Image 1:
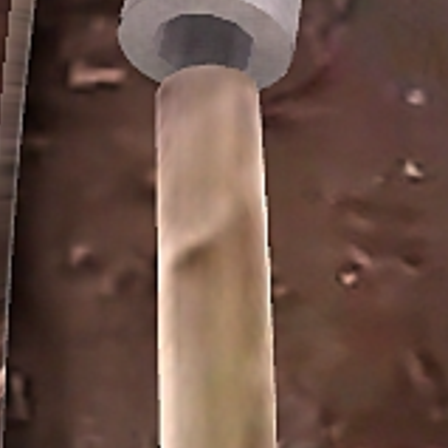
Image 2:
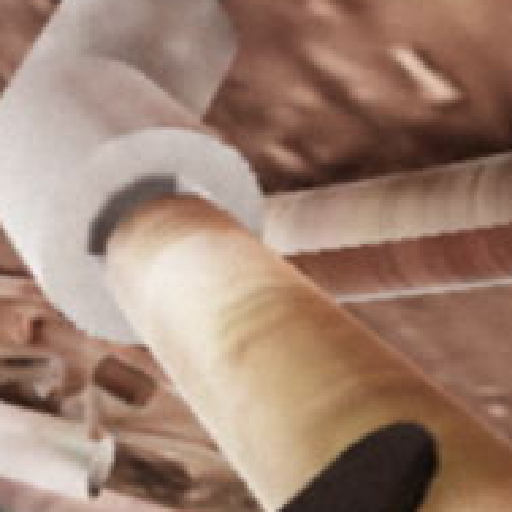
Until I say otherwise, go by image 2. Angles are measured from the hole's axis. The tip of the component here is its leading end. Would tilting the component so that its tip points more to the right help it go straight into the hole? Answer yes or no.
no
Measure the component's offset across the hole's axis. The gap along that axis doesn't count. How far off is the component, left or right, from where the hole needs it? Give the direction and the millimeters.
1.4 mm left
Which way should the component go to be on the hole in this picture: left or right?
right
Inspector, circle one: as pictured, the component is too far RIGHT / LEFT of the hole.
Left
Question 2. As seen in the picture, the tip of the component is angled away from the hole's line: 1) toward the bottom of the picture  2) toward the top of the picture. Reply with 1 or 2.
1
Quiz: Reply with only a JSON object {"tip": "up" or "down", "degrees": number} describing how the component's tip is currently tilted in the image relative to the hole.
{"tip": "down", "degrees": 8}
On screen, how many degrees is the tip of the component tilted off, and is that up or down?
8°, down
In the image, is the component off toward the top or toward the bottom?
Top
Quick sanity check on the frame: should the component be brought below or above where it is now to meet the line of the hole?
Below
